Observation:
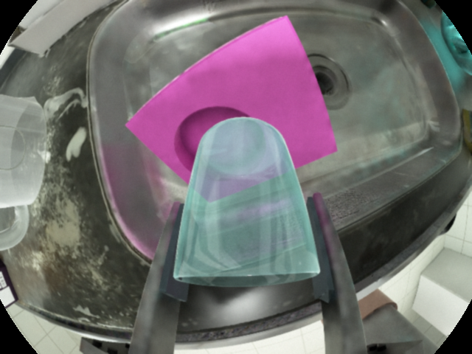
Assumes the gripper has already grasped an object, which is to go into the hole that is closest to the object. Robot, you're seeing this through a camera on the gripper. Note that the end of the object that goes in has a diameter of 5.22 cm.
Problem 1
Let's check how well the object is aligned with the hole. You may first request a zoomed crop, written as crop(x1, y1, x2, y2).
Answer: crop(130, 30, 410, 310)
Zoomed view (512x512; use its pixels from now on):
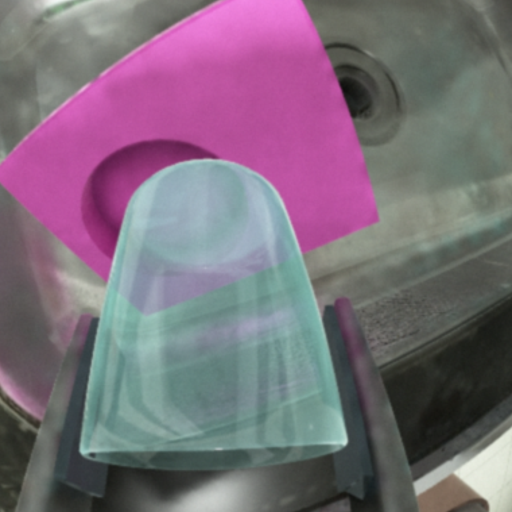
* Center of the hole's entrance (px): (163, 218)
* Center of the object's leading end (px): (205, 221)
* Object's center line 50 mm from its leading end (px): (211, 373)
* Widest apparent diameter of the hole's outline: 168 px
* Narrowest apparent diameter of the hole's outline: 136 px
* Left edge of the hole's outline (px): (81, 216)
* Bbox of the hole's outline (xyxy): [81, 139, 248, 276]
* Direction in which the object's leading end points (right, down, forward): [-0.01, -0.79, 0.61]
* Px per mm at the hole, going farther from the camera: 2.3
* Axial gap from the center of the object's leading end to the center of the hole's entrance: 0.62 cm
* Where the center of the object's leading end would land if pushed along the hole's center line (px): (204, 210)

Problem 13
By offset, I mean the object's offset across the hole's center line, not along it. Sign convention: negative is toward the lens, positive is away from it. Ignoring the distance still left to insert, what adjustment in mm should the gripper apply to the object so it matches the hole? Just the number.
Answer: 3.8

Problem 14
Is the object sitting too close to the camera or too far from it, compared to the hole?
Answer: Too close

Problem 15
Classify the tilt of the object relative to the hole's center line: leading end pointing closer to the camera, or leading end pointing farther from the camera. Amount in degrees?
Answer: Closer, 7°

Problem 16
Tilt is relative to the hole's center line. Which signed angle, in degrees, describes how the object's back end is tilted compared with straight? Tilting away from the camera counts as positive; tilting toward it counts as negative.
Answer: +7°

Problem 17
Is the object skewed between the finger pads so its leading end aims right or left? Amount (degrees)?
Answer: Left, 1°

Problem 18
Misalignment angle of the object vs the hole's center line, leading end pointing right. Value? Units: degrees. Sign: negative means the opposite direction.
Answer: -1
